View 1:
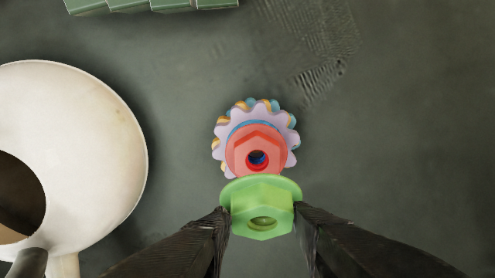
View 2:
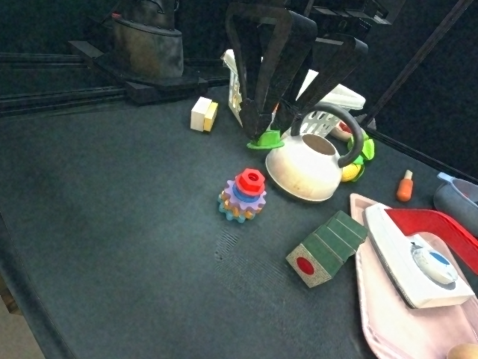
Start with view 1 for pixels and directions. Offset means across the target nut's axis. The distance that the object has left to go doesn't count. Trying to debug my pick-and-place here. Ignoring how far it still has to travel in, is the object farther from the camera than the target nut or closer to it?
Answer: Farther
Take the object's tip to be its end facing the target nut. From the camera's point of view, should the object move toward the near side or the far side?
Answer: Toward the near side.
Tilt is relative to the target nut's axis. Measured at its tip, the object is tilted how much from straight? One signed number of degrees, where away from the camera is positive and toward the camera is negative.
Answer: -30°
